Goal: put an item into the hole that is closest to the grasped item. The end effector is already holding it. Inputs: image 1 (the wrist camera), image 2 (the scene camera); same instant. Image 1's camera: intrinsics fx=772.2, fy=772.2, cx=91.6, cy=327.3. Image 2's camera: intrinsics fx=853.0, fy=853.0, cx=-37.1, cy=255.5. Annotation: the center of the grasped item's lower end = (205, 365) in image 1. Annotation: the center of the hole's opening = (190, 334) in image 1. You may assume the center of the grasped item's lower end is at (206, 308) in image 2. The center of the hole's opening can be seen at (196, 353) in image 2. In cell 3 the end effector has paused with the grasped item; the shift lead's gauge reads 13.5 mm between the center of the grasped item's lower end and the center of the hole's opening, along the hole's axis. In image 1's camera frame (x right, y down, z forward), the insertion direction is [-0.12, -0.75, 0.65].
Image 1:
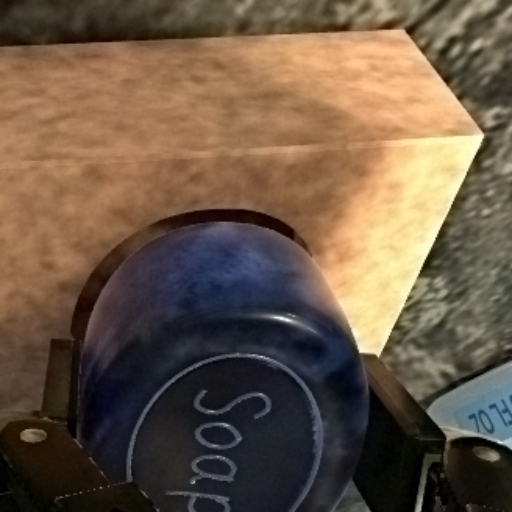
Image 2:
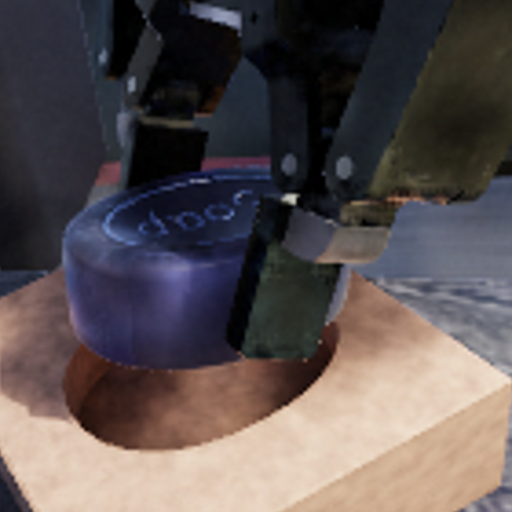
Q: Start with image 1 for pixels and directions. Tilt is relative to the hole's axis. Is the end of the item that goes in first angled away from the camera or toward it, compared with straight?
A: away

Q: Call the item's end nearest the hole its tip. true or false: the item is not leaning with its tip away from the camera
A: false

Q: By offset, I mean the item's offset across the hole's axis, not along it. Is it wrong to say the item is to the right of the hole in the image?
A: No

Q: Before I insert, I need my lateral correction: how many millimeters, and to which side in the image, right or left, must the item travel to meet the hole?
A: 1.3 mm, left

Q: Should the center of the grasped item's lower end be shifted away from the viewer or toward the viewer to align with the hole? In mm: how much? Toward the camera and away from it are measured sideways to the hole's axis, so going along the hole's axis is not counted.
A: Away, 5.3 mm

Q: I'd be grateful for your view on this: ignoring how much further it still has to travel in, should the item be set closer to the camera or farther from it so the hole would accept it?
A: farther

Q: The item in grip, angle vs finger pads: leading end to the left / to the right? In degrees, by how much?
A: 0 deg

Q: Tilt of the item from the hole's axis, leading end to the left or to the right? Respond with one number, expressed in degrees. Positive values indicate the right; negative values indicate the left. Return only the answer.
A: 3
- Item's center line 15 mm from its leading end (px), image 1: (213, 412)
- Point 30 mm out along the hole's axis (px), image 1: (219, 442)
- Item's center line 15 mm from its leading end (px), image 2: (205, 258)
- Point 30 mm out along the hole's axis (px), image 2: (180, 271)
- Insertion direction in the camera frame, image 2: [0.29, 0.76, 0.58]
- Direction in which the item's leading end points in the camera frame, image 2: [0.14, 0.89, 0.44]
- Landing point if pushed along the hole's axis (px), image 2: (213, 344)
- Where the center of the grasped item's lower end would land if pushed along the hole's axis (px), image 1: (192, 319)

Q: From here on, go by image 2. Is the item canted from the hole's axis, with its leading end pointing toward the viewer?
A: Yes

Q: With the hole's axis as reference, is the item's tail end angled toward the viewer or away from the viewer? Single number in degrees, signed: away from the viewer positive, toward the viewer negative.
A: 12
